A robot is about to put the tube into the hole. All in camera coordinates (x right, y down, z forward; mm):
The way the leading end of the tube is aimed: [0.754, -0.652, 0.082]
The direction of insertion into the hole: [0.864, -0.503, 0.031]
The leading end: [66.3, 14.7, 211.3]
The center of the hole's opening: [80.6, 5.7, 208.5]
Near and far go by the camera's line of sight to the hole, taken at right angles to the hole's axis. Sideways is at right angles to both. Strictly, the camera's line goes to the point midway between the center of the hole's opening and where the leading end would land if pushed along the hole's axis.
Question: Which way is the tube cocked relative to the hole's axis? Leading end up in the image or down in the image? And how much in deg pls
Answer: 11° up
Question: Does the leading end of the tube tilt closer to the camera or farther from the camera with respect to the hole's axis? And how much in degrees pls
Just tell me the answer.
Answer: 1° farther
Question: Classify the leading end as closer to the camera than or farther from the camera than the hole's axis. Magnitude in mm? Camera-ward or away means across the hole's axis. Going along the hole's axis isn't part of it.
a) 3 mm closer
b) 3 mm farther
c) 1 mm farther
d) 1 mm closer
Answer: b
